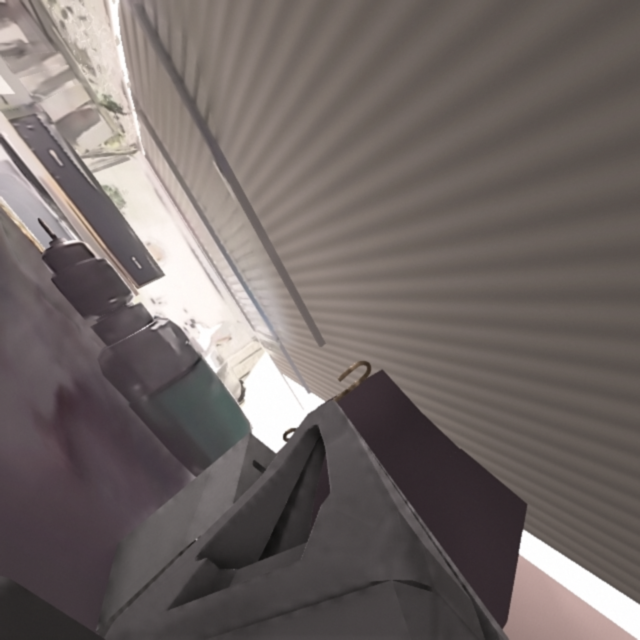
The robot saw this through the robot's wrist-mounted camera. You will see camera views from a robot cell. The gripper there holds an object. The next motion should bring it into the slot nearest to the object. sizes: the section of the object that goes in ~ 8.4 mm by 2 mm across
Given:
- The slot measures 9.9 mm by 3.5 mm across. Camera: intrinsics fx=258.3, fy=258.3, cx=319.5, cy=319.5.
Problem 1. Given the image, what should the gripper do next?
Tilt the object's rear end 8° closer to the camera, pivoting on its leading end. Twist it 23° clockwise, as seen from its rear end. Shift the object 2.8 mm down in the image and 3.5 mm closer to the camera. Then push it straight in.

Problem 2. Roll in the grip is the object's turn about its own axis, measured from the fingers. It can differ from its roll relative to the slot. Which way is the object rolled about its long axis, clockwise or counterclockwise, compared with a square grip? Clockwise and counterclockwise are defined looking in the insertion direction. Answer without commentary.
Counterclockwise
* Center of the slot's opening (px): (261, 468)
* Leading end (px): (284, 441)
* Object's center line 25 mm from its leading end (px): (328, 404)
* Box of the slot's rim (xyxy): [252, 460, 269, 477]
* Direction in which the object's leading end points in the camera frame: [-0.78, 0.63, -0.01]
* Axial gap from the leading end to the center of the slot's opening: 13.8 mm
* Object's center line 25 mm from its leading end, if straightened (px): (326, 405)
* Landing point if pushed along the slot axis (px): (261, 459)
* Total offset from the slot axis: 4.5 mm
